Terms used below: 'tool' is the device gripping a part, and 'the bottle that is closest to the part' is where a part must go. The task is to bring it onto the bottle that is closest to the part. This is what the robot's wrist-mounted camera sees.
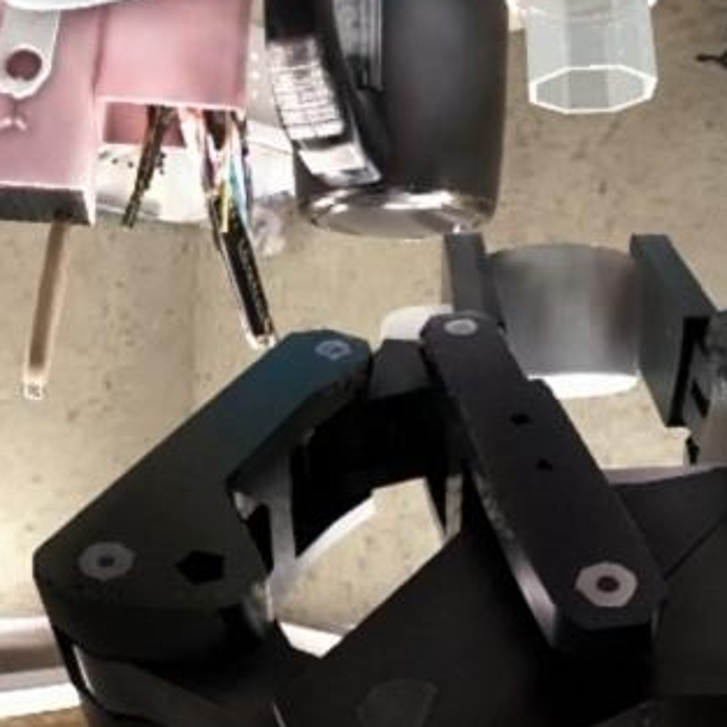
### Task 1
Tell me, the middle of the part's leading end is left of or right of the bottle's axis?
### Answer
Left
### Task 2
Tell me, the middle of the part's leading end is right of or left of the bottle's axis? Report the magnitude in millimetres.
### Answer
9.5 mm left
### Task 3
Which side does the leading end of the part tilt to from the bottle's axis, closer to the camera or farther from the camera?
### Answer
Farther
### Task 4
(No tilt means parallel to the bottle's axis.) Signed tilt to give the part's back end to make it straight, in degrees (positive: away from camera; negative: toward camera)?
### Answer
+5°
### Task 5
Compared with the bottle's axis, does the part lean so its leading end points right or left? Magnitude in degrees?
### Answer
1° left
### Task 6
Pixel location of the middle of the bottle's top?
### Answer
(591, 91)
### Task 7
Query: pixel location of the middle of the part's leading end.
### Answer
(551, 266)
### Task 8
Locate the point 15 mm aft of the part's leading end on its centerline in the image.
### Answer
(554, 342)
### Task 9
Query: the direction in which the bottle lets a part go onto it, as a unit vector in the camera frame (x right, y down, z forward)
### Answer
[-0.01, -0.98, 0.22]
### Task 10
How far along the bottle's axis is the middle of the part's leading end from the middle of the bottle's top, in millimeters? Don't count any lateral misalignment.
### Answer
34.8 mm
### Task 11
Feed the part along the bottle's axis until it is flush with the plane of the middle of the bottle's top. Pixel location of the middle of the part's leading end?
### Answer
(545, 97)
